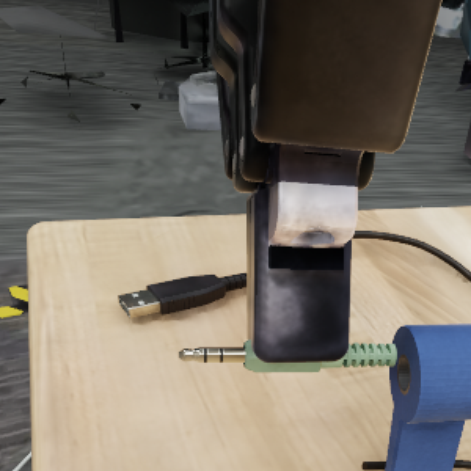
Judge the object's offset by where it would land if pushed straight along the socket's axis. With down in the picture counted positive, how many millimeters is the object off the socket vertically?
-5.0 mm
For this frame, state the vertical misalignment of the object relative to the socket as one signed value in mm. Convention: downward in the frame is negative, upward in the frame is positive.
+5.0 mm
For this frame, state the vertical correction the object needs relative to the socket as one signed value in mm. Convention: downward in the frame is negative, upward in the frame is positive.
-5.0 mm
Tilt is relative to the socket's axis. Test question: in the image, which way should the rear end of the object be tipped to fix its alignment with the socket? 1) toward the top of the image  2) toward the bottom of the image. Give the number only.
2
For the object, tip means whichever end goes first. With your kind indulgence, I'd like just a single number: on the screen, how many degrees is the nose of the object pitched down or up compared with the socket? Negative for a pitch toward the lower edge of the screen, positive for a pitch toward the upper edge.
-2°
